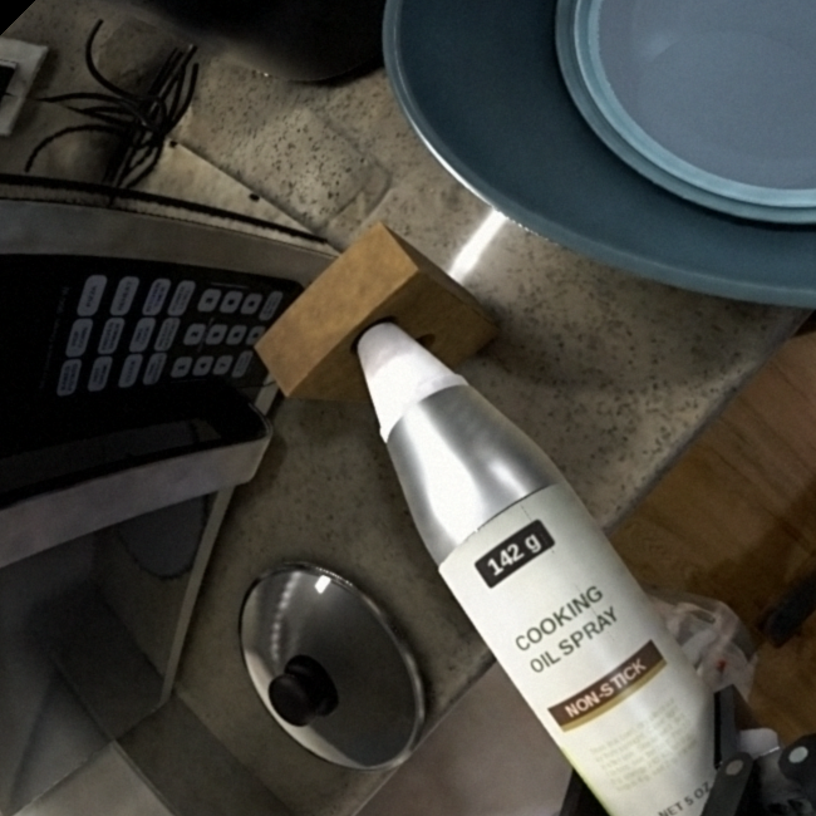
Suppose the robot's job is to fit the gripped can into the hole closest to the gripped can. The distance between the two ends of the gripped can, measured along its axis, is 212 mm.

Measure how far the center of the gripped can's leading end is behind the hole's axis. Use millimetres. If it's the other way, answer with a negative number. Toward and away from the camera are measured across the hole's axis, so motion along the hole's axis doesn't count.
-5.5

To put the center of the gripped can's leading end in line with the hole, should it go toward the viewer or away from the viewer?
Away

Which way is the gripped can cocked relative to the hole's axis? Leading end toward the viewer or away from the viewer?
Away

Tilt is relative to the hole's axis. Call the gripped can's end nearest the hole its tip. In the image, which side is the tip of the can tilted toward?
Right
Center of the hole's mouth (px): [374, 336]
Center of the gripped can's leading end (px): [375, 335]
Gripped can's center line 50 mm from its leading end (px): [439, 431]
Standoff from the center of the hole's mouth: 2.7 mm
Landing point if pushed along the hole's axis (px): [372, 330]
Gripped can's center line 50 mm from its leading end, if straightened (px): [447, 433]
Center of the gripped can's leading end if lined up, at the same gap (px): [378, 340]
